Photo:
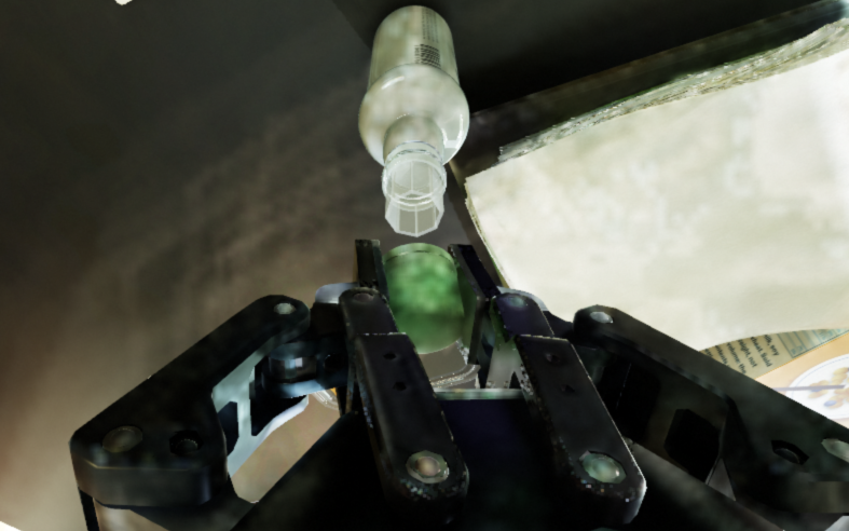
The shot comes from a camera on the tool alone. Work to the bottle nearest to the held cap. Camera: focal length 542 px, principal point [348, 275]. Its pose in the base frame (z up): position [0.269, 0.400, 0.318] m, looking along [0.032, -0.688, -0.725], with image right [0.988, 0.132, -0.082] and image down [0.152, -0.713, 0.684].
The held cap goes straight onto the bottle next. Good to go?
No. Swing the held cap's back end 5 deg left and 5 deg towards the camera, pivoting on its leading end. Then slide it straight on.
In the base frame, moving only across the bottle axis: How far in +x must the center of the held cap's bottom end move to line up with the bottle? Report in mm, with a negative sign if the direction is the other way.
0.4
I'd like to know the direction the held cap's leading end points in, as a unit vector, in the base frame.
[-0.10, 0.07, -0.99]
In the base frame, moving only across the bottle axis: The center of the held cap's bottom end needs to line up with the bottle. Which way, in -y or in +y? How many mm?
-y, 1.5 mm
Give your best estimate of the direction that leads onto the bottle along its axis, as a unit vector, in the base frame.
[0.00, 0.00, -1.00]
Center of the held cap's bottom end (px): [414, 271]
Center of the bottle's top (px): [414, 214]
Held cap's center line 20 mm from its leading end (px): [420, 323]
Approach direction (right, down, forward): [0.08, -0.68, 0.72]
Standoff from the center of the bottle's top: 31.3 mm
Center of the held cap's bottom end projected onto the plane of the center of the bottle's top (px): [413, 210]
